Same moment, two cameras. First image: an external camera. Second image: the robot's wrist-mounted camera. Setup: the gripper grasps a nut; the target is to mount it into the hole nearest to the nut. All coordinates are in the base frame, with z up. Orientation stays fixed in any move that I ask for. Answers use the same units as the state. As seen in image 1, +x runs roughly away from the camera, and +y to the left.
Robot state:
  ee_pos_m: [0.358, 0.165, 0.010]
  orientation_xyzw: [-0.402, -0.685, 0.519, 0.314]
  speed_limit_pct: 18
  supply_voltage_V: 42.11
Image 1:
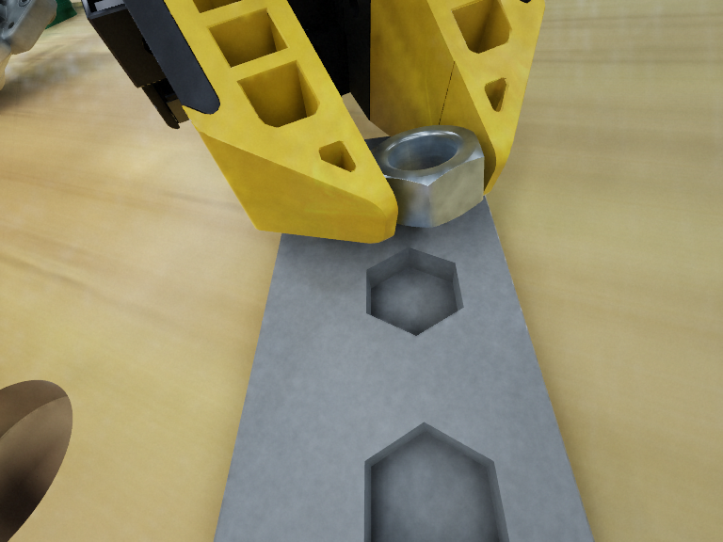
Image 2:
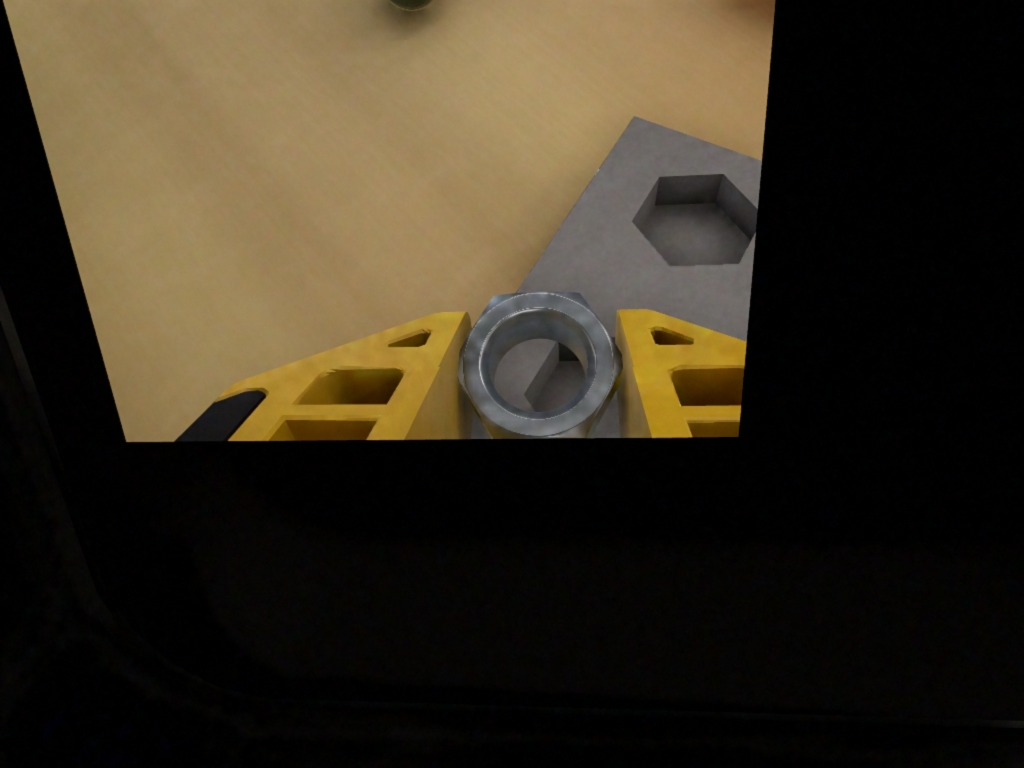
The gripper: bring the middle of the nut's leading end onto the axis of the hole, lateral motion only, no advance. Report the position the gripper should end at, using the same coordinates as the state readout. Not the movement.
[0.346, 0.170, 0.010]

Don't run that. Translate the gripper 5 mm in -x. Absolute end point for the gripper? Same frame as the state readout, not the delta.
[0.353, 0.165, 0.010]
